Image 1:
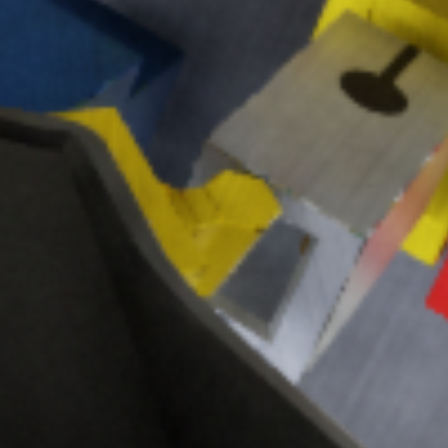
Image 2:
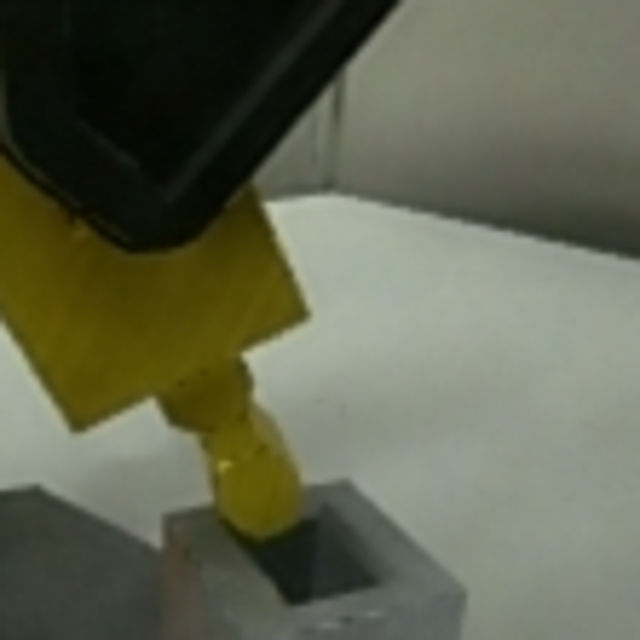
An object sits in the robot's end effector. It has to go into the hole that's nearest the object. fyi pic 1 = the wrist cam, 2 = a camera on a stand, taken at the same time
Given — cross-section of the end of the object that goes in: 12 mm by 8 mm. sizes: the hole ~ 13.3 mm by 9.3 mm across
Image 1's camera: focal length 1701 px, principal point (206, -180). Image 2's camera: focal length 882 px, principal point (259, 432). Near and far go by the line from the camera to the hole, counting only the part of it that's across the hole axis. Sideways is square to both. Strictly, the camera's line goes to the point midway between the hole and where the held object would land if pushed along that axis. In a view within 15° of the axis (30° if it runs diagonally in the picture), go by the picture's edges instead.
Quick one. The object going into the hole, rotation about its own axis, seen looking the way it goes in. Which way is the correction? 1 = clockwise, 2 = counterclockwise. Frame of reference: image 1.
2

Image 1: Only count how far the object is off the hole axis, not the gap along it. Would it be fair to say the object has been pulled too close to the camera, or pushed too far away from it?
pulled

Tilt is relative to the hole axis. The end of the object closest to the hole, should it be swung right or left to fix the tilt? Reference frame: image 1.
It should be swung left.

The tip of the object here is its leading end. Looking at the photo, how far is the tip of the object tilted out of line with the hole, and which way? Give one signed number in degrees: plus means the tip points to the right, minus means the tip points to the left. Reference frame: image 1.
26°

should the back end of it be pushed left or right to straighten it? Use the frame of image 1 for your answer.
right
